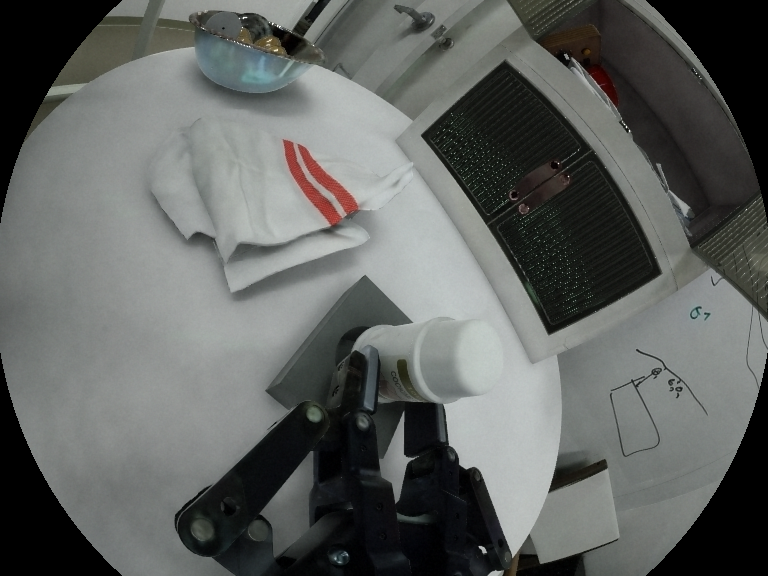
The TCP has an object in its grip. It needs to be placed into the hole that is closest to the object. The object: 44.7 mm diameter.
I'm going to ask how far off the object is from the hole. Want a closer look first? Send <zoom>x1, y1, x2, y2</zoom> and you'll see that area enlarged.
<zoom>200, 230, 470, 500</zoom>
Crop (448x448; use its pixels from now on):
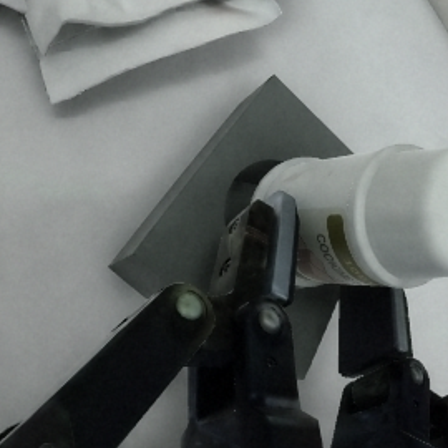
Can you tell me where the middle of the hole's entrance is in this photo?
(284, 222)
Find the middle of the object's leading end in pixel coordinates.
(306, 222)
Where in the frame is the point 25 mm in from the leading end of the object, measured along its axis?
(350, 219)
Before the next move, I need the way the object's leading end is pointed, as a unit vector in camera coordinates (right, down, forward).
[-0.53, 0.27, 0.81]
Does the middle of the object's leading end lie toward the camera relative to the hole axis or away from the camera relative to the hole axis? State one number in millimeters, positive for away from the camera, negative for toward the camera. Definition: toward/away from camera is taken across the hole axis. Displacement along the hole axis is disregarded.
+0.9
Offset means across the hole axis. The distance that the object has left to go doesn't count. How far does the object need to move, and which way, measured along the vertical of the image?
2.6 mm toward the top
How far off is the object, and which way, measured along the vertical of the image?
2.6 mm toward the bottom
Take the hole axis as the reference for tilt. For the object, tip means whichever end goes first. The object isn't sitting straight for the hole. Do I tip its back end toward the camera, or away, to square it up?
Away
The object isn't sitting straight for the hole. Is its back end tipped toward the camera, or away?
Toward
